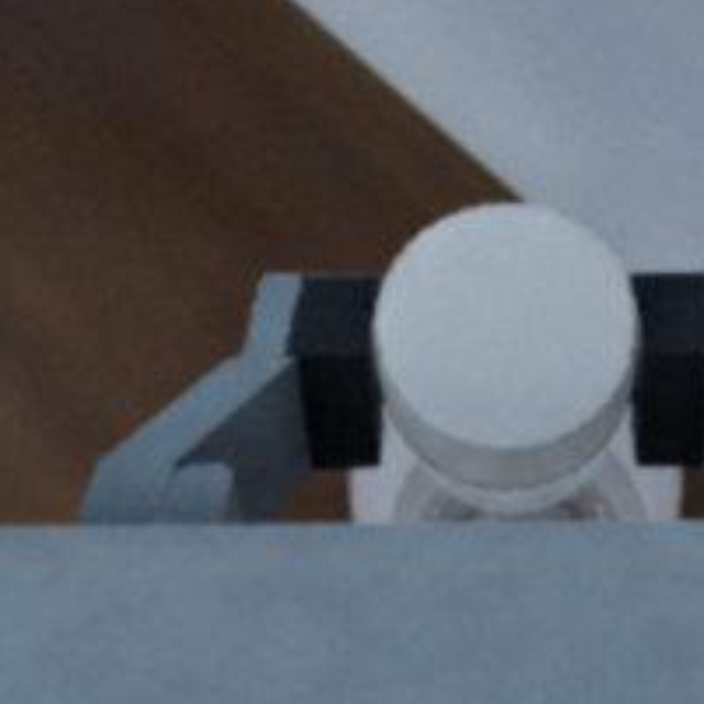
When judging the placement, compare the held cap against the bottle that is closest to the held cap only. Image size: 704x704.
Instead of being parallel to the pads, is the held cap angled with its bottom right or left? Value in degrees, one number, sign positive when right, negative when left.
0

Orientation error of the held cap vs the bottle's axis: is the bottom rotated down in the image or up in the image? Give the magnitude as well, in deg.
1° down

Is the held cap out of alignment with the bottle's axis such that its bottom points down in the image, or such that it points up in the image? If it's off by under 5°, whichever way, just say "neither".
neither

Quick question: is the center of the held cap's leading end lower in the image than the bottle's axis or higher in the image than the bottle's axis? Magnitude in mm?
4 mm lower

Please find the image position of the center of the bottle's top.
(510, 396)

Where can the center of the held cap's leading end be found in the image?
(506, 368)

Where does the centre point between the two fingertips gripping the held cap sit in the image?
(505, 307)

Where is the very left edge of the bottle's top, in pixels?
(399, 397)

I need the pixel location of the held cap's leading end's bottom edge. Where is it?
(507, 494)

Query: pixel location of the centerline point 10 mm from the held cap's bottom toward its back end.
(506, 342)

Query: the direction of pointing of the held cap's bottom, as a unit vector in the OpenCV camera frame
[0.01, 0.46, 0.89]

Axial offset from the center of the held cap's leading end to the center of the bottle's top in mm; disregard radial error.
Can't tell exactly from nearly end-on: about 17 to 36 mm. A side view would settle it.

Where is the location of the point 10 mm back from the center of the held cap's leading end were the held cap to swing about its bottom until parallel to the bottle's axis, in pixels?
(505, 344)

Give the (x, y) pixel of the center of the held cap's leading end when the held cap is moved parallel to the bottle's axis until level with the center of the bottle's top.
(510, 425)

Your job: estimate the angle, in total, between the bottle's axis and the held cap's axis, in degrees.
1
